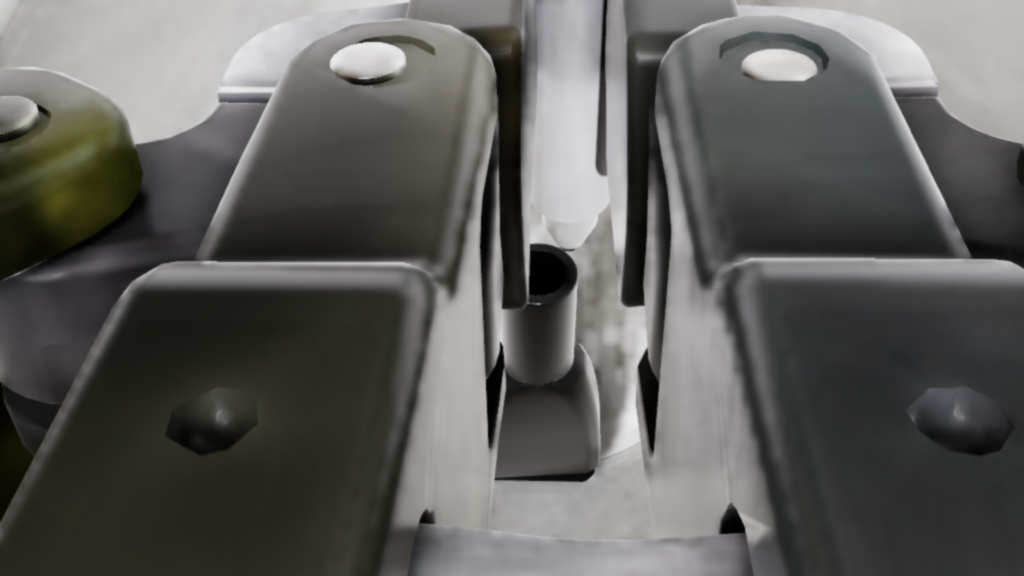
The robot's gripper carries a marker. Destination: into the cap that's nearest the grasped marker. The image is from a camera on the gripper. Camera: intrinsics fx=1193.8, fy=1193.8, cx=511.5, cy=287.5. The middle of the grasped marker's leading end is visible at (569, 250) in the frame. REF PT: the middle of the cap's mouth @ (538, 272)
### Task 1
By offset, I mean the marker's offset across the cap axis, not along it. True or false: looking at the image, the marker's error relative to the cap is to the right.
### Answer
True
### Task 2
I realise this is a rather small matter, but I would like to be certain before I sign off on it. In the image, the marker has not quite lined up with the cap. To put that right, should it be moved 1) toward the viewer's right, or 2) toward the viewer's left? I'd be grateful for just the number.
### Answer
2
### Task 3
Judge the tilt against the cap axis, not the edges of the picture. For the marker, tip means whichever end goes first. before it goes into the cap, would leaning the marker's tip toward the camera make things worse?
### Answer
no
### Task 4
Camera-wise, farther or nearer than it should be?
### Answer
Farther
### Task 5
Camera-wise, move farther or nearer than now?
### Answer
Nearer
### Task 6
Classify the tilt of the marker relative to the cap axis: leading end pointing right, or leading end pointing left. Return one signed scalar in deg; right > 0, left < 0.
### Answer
+0.9
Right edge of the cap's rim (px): (567, 273)
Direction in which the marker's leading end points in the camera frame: [0.03, 0.44, 0.90]
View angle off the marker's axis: 27.9°
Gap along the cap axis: 0.10 cm
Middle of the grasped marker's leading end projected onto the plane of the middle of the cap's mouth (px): (569, 255)
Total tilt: 12.3°
